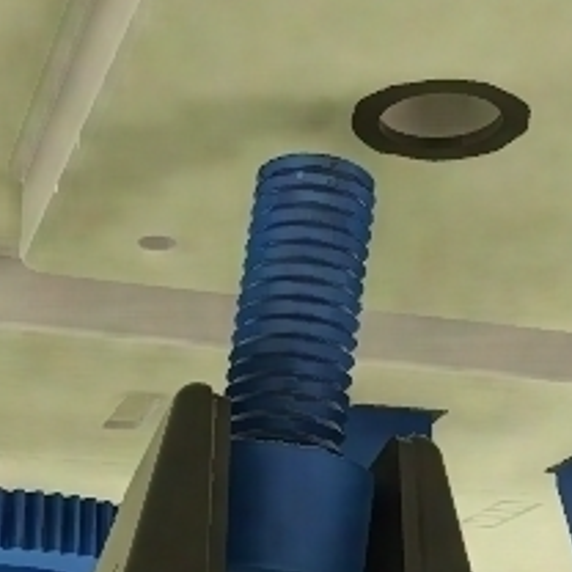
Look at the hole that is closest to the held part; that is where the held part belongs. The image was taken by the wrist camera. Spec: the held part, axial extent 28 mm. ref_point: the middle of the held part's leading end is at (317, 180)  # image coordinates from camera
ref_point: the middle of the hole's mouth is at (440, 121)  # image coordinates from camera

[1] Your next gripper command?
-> Tilt the held part's tail end 7° to the right, pivoting on its leading end. Move the held part 9 mm to the right and 4 mm further from the camera. Then push it straight in.
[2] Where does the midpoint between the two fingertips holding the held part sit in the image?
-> (290, 463)
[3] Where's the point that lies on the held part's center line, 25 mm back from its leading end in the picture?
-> (271, 537)
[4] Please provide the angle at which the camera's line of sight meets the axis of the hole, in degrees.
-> 64°
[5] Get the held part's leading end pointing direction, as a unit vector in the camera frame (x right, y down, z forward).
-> [0.11, -0.94, 0.31]
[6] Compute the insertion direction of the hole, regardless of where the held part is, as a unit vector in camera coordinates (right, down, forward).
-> [-0.02, -0.96, 0.29]
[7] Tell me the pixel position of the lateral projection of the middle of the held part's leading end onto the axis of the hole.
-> (443, 200)
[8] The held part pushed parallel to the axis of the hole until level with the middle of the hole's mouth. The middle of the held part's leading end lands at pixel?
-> (316, 99)
